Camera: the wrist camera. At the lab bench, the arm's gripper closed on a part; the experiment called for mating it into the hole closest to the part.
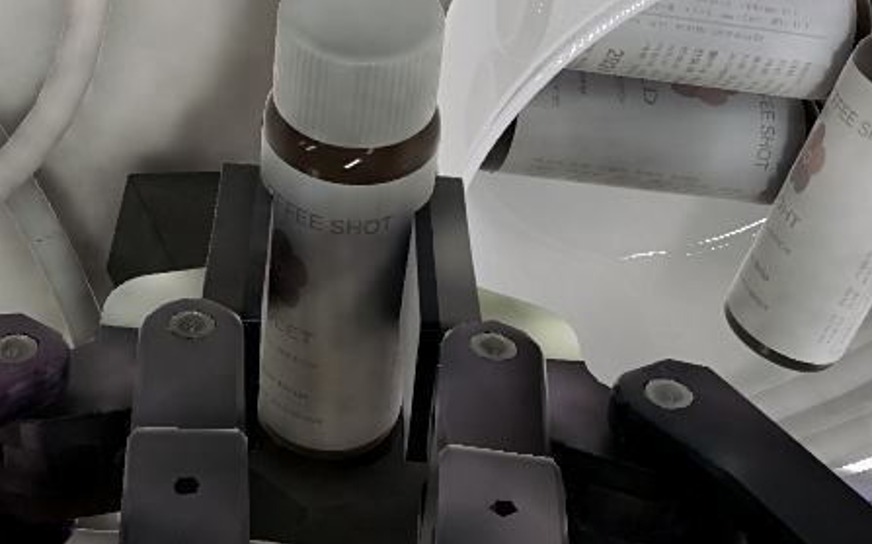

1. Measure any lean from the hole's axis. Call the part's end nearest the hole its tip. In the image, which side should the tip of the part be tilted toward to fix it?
Left

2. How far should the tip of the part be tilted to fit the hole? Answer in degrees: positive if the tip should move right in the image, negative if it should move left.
-9°

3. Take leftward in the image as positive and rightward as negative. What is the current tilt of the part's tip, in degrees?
-9°

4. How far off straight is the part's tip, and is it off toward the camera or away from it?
12°, away from the camera

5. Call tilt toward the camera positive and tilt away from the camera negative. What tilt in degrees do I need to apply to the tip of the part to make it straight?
+12°

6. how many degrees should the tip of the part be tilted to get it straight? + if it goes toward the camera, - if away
+12°

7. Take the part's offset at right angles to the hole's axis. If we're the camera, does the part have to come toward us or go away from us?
away from us

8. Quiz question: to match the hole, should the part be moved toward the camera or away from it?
Away from it
